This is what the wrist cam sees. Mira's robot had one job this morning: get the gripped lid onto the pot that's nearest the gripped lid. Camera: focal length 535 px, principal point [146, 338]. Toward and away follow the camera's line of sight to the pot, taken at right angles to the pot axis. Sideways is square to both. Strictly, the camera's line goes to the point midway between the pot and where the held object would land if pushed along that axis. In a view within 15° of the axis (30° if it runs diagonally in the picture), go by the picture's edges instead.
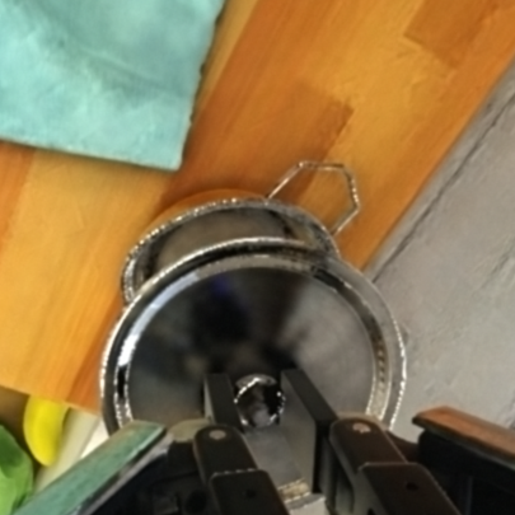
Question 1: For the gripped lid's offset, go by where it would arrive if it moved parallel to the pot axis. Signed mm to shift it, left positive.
-5.0 mm
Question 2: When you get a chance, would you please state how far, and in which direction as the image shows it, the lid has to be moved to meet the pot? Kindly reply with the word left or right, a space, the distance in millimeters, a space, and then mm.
right 5.0 mm
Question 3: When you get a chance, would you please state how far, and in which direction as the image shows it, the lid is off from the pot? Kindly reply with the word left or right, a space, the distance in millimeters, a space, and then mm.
left 5.0 mm
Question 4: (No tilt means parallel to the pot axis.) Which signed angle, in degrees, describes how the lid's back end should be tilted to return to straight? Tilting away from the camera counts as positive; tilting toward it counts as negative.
+13°
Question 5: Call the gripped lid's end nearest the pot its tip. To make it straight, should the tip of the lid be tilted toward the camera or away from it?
The tip should be tilted 13° toward the camera.
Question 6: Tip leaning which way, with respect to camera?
Away from the camera.
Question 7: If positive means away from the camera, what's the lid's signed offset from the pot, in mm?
-10.9 mm
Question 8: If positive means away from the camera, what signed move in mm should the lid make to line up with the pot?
+10.9 mm
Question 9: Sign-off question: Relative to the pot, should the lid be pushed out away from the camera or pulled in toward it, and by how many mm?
Out away from the camera, 10.9 mm
